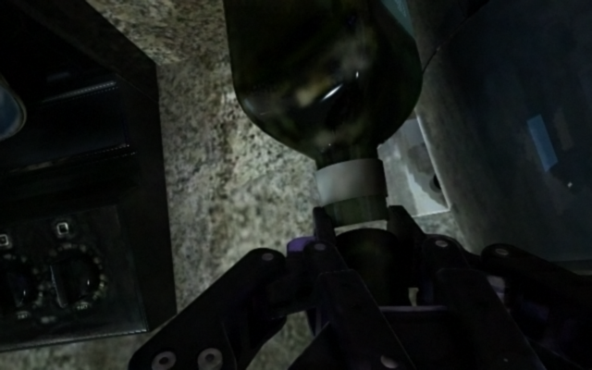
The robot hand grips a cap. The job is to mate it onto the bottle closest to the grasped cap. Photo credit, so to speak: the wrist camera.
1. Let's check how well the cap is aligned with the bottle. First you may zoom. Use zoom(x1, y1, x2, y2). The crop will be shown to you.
zoom(300, 180, 440, 320)
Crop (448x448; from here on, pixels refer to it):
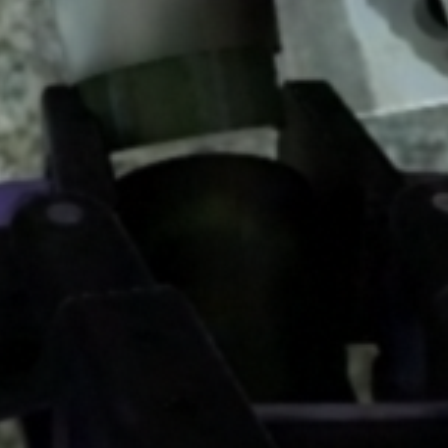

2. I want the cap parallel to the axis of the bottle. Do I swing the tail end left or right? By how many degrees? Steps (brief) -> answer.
Leading end at (200, 209)
20 mm back along its center line: (221, 351)
If it were straight, that would be at (229, 359)
The difference has a component of 6.1 px left
At about 7.72 px/mm, that's 6.1 / 7.72 = 0.8 mm
Its tail end leans asin(0.8 / 20) = 2° that way, so its leading end points right
=> right, 2°

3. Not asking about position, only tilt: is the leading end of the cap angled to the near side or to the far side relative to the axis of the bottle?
far side

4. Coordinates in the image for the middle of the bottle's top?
(189, 144)

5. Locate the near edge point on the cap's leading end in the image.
(192, 154)

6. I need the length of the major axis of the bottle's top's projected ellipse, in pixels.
199 px

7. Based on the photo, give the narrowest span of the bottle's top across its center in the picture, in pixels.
11 px

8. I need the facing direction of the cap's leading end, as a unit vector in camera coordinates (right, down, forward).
[-0.02, -0.79, 0.61]

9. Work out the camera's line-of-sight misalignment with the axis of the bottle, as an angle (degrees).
87°

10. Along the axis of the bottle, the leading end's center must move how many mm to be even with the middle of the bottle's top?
9.1 mm

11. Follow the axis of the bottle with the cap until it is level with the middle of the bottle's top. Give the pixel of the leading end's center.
(187, 144)

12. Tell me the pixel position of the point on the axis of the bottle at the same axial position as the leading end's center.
(201, 209)
